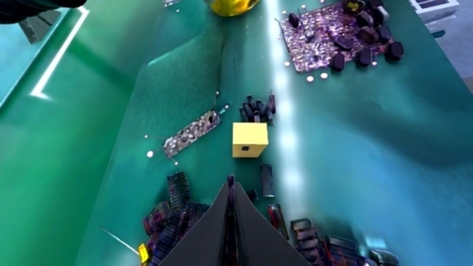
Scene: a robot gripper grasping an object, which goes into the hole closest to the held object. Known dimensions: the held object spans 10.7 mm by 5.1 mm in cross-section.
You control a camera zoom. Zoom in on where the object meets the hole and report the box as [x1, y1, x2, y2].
[170, 140, 280, 250]
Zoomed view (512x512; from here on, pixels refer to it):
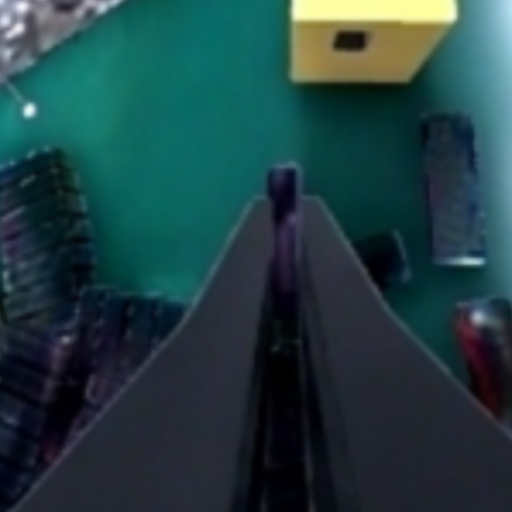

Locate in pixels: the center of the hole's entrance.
(351, 41)

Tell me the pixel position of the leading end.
(284, 165)

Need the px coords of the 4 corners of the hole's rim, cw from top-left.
(337, 31), (372, 31), (364, 50), (332, 50)

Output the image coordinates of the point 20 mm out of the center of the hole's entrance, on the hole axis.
(354, 163)

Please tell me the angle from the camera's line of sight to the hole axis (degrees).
74

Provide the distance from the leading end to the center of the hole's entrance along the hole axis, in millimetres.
20.4

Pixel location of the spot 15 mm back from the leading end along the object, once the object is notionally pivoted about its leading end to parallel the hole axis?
(283, 269)

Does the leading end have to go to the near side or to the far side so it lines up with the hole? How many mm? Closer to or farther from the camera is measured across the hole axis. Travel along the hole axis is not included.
1.3 mm to the far side

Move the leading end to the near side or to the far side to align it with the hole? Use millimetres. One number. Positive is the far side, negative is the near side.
1.3

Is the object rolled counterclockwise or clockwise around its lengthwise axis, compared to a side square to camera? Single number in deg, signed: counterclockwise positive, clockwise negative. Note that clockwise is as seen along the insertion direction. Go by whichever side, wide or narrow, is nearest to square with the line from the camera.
1
